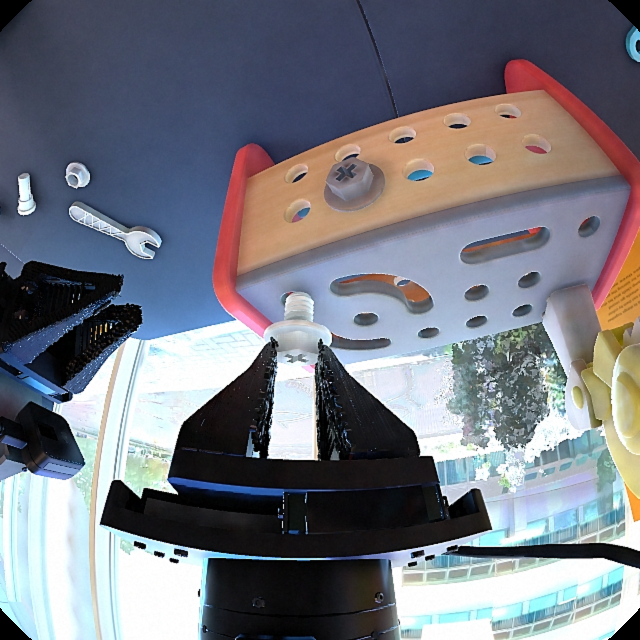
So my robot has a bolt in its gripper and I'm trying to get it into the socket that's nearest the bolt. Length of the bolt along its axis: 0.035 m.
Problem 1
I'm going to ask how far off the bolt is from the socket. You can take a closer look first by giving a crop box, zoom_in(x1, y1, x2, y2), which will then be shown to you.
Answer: zoom_in(240, 250, 370, 380)
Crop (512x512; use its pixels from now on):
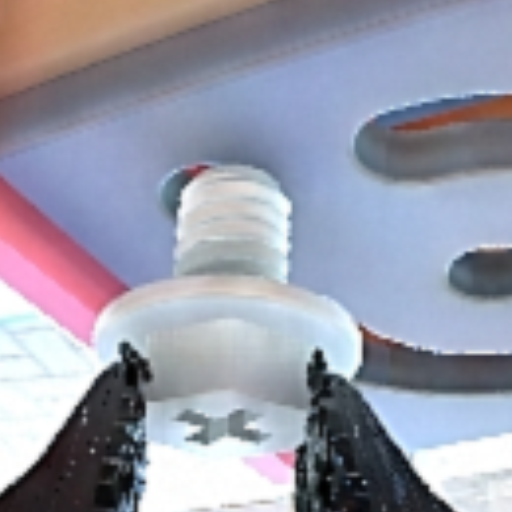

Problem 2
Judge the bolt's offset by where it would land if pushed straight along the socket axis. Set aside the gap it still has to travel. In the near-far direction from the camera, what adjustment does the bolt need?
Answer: Move it farther from the camera.

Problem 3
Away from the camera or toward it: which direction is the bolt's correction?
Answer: Away from the camera.

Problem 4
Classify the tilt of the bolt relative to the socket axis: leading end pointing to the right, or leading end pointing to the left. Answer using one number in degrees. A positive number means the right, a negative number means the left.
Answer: -0.1

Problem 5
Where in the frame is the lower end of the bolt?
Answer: (232, 191)

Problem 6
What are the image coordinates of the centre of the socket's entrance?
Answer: (214, 199)

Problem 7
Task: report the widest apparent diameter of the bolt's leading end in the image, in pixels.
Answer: 99

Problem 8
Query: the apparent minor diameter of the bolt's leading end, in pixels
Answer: 56

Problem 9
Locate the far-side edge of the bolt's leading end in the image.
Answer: (230, 218)

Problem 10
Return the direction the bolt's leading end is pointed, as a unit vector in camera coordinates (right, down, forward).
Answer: [0.01, -0.86, 0.51]

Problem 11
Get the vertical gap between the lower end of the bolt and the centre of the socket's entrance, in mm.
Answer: 2.3

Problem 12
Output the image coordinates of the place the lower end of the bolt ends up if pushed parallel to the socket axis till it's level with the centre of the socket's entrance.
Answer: (233, 177)

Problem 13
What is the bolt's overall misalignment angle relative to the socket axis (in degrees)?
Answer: 0.6
